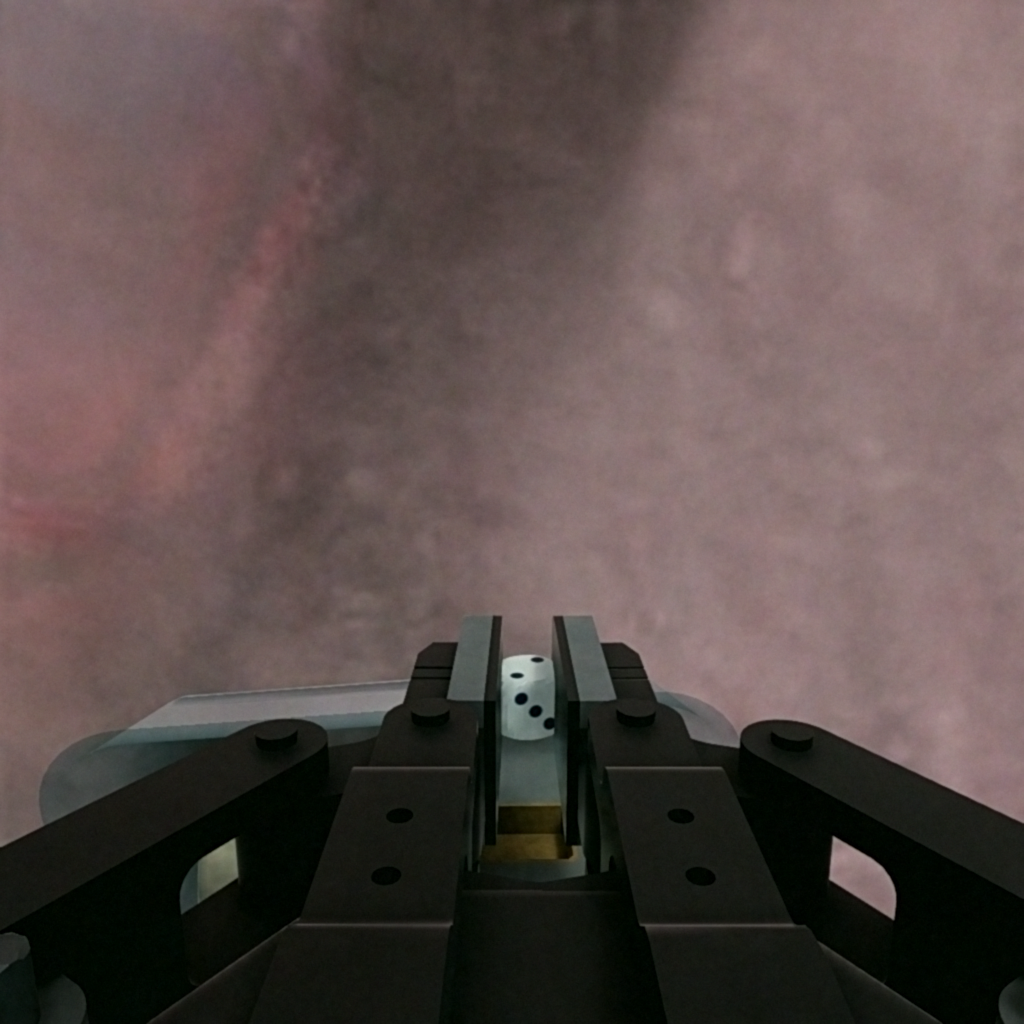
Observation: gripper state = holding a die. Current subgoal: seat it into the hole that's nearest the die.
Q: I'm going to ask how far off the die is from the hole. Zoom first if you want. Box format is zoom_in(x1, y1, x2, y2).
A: zoom_in(400, 594, 830, 1024)
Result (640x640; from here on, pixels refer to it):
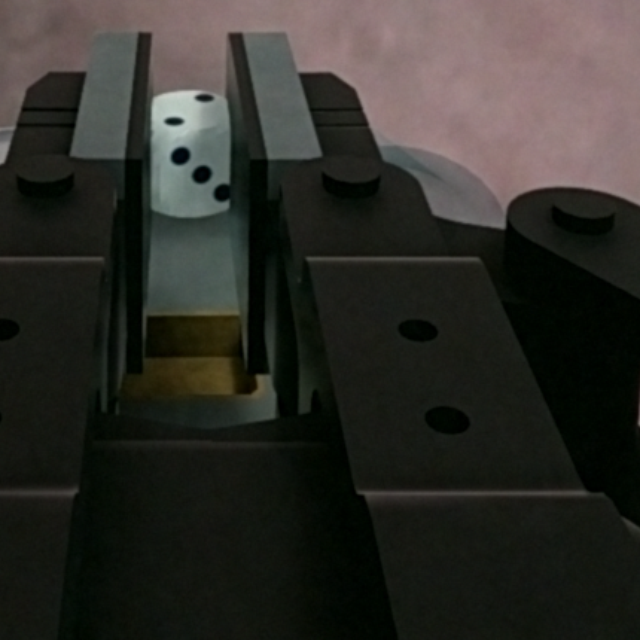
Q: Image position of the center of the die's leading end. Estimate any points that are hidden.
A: (189, 195)
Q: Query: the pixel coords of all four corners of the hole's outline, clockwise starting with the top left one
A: (123, 316), (247, 314), (258, 393), (123, 395)
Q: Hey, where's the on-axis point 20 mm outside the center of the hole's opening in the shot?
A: (189, 215)
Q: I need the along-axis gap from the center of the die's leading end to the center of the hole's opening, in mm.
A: 27.8 mm
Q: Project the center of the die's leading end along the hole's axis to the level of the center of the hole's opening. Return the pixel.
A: (186, 398)
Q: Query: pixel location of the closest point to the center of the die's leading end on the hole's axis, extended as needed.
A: (190, 158)
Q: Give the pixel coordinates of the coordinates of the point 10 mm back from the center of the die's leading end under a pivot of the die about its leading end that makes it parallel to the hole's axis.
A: (190, 117)
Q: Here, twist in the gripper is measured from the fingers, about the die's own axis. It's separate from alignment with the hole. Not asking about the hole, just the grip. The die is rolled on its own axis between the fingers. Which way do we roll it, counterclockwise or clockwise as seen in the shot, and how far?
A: Clockwise, 14.2°
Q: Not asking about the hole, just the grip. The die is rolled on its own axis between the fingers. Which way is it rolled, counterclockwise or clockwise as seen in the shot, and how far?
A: Counterclockwise, 14.2°
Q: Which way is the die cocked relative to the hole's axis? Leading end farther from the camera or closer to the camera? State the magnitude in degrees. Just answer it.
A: Closer, 0.4°
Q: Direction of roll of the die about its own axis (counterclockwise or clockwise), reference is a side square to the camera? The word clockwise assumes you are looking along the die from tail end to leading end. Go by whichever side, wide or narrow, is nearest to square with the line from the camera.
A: Counterclockwise
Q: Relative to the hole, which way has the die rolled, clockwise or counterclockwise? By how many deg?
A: Counterclockwise, 12.4°
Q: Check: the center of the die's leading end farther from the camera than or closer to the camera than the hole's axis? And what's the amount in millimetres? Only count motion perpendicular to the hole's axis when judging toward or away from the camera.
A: Closer, 9.1 mm
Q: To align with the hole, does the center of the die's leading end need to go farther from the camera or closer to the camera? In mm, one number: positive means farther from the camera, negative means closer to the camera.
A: +9.1
